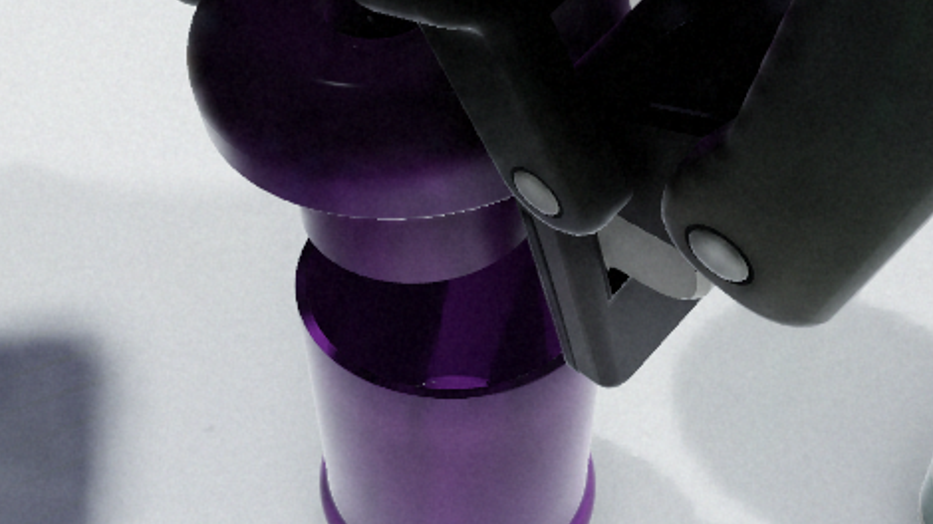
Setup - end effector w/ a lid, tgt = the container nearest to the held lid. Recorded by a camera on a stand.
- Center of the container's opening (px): (450, 271)
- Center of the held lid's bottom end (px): (419, 193)
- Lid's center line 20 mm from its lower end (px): (407, 55)
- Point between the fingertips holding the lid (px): (496, 238)
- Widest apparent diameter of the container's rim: 292 px
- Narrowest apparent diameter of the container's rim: 214 px
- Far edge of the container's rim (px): (445, 172)
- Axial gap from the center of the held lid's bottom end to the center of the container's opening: 20 mm
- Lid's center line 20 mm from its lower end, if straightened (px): (412, 56)
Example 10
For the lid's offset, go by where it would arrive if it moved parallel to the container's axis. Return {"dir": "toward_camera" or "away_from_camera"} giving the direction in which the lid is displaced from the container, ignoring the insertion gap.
{"dir": "toward_camera"}
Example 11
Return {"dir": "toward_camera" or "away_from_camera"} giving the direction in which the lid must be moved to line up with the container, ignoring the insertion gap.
{"dir": "away_from_camera"}
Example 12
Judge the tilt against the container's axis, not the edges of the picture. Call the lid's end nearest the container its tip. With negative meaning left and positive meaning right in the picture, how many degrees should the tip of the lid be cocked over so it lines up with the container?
-2°
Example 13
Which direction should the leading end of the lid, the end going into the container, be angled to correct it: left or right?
left
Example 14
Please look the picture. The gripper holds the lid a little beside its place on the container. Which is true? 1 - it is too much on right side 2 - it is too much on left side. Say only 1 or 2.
2
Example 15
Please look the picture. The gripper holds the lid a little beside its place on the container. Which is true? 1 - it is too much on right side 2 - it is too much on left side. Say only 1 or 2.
2
